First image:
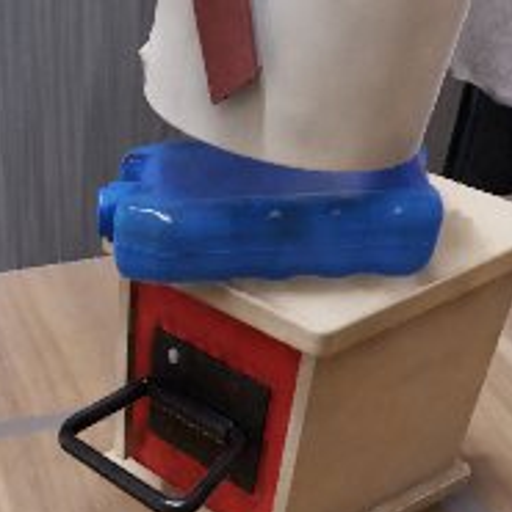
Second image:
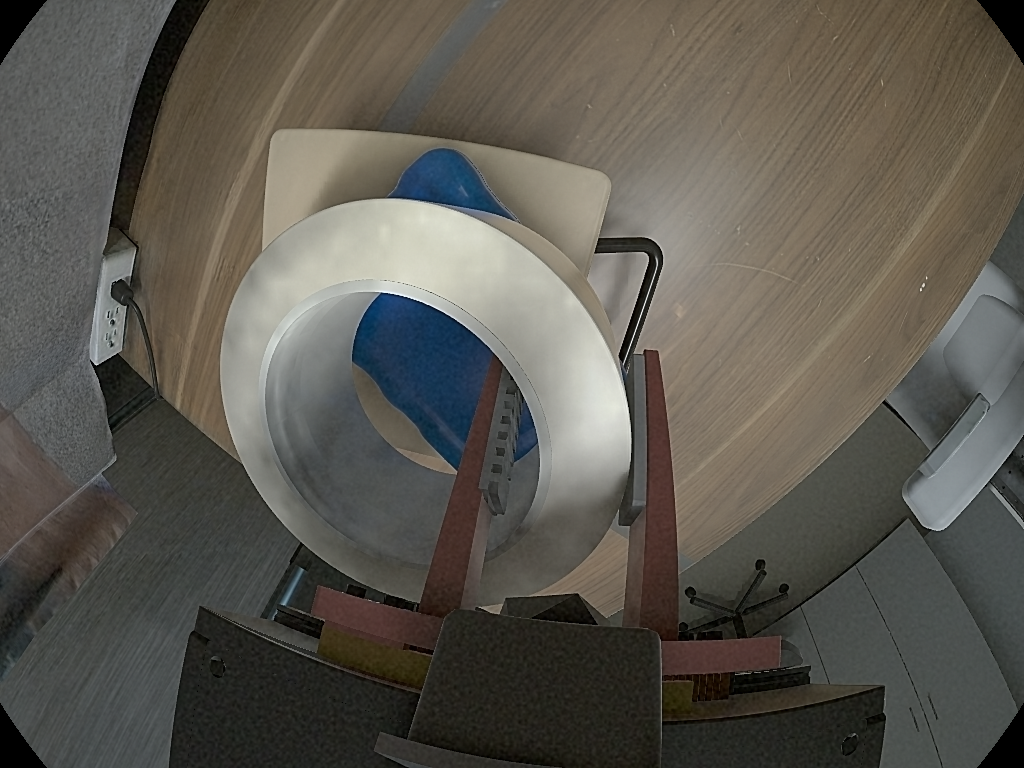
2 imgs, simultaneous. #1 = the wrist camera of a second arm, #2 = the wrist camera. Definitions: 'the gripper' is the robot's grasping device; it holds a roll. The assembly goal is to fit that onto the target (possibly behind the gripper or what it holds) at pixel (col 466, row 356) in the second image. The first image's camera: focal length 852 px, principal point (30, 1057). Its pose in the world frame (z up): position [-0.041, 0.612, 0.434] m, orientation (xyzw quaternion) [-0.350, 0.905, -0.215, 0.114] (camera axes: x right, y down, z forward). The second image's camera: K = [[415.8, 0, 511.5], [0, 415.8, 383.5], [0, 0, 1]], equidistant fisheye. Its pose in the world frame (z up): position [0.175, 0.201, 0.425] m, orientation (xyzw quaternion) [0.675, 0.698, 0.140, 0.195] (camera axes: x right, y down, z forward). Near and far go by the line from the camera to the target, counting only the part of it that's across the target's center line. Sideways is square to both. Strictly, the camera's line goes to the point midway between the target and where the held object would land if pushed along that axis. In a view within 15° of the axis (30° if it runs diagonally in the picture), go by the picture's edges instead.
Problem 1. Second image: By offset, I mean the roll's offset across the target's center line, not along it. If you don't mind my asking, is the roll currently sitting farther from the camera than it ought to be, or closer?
farther
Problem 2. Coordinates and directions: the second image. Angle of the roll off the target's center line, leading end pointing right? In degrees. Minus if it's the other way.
8
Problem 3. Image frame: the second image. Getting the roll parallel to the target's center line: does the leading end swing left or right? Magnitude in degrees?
8 degrees left
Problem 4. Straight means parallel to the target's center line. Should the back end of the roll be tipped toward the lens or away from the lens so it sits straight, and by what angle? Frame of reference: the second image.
Away from the lens, 3°
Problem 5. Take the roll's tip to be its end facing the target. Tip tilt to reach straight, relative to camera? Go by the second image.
3° toward the camera.
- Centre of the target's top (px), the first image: (275, 166)
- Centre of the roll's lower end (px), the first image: (279, 113)
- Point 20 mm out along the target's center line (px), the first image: (285, 98)
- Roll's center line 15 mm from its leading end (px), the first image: (292, 60)
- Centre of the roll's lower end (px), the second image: (448, 383)
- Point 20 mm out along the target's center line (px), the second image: (455, 381)
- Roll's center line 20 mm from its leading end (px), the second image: (427, 406)
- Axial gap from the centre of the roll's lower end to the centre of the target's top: 14.3 mm
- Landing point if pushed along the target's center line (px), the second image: (456, 366)
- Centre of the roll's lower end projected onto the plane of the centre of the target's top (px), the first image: (272, 161)
